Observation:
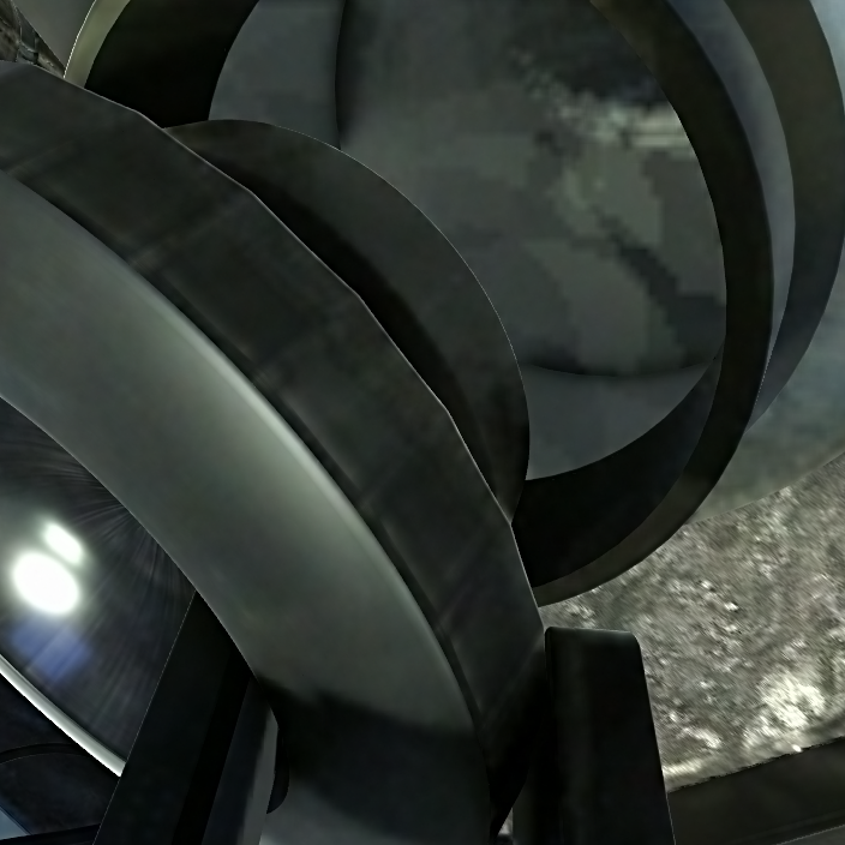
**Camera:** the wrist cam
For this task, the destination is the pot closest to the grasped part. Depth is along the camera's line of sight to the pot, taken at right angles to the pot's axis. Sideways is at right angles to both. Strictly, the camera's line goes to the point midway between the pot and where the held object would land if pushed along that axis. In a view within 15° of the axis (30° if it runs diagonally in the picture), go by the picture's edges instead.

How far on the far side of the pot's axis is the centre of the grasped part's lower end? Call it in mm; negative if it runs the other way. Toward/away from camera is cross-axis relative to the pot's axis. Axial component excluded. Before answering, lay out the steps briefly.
Leading end at (293, 377), pot at (337, 324)
Gap along the axis ≈ 9.0 mm
Pushed straight in, it lands at (326, 348)
Its miss has a component of 23.7 px further from the camera
Scale that way ≈ 5.94 px/mm
Offset = 23.7 / 5.94 = 4.0 mm
Answer: 4.0

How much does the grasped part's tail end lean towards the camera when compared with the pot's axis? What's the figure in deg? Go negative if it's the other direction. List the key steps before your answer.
If it were straight, the grasped part would be seen about 42° from end-on
It's seen about 51° from end-on
Its tail end leans 51 - 42 = 9° further from the camera, so its leading end points nearer to the camera
Answer: -9

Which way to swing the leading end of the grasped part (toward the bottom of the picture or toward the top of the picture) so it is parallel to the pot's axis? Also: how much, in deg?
1° down

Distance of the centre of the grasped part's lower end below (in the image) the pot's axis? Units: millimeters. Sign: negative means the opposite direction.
1.6
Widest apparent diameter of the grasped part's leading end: 523 px
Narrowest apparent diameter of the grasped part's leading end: 338 px
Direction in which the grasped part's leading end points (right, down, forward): [0.56, -0.58, 0.59]
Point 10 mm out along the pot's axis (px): (299, 355)
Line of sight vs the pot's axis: 37°
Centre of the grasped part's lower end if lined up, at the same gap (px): (303, 352)
